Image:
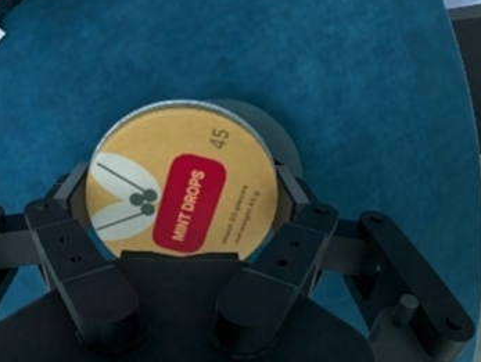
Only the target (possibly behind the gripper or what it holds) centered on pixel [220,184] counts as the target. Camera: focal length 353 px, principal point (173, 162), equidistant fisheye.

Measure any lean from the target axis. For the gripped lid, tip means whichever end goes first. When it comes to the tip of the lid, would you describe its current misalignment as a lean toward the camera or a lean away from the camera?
Toward
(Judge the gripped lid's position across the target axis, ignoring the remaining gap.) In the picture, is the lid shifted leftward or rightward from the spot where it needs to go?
It's shifted leftward.
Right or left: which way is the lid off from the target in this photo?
It's off to the left.
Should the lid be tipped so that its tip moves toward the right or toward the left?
Its tip should move toward the right.
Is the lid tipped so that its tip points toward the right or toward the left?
Its tip points toward the left.
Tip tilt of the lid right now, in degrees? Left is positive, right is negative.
+4.3°
